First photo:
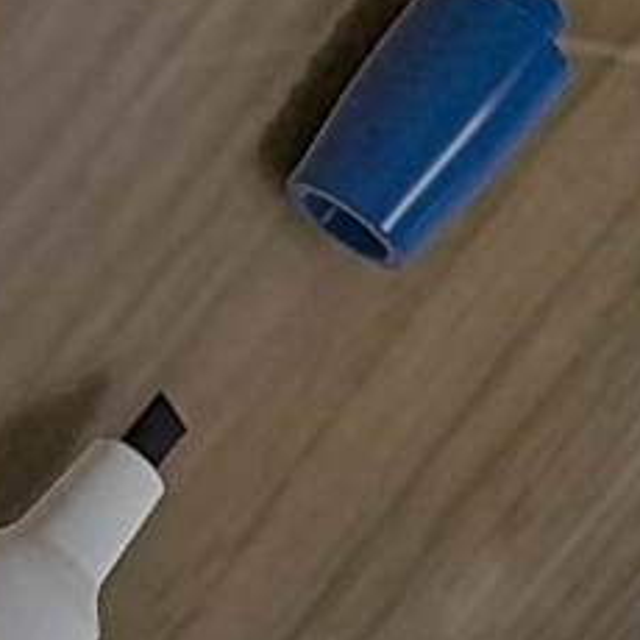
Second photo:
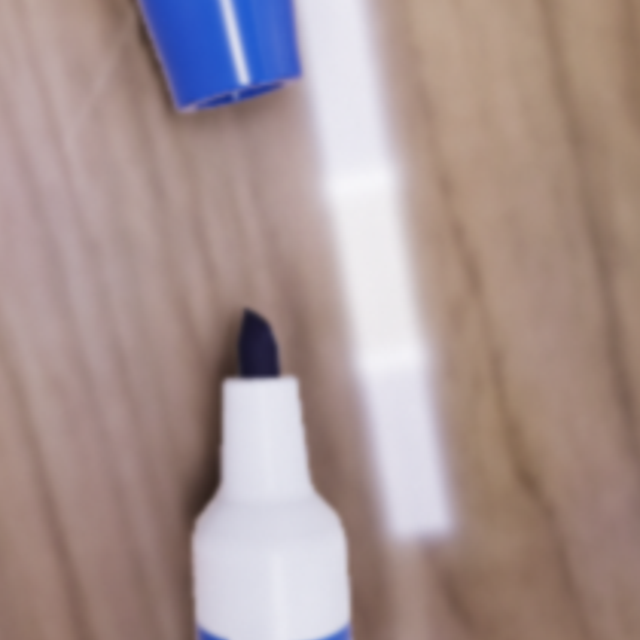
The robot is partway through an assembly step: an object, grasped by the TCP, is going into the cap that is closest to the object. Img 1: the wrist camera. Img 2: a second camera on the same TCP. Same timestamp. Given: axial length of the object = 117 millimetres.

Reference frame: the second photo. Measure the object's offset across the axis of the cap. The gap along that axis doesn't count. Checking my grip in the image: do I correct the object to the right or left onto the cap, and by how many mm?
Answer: Right, 4.3 mm
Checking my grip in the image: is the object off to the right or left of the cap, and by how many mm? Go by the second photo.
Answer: Left, 4.3 mm
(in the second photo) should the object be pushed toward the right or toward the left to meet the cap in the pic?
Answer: toward the right
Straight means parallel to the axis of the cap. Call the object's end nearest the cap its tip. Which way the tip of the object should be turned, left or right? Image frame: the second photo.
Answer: It should be turned to the left.
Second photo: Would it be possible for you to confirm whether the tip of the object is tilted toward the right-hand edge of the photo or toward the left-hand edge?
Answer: It is tilted toward the right-hand edge.
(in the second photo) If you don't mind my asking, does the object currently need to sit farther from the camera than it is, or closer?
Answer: farther
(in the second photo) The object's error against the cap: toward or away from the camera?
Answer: Toward
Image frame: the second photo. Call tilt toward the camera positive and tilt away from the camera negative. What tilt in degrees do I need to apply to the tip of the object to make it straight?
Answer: +13°
